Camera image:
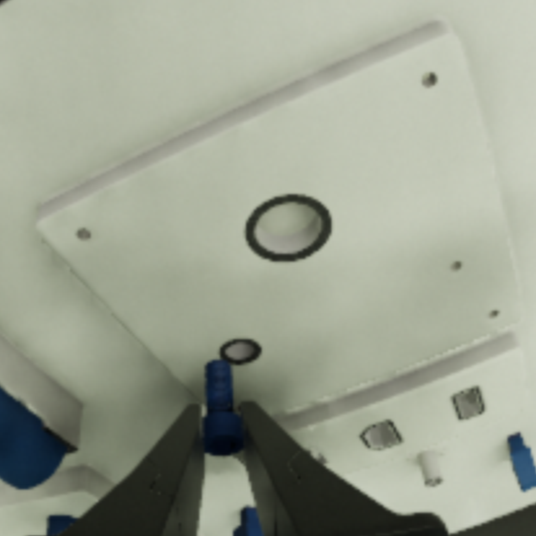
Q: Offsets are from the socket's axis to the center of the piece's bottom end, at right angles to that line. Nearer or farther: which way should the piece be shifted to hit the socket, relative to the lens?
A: Nearer

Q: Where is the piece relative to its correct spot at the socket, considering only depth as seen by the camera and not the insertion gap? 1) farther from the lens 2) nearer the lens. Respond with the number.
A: 1

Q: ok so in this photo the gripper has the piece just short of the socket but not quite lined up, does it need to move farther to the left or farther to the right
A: farther to the right

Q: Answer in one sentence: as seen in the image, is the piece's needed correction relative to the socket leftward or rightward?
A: Its needed correction is rightward.
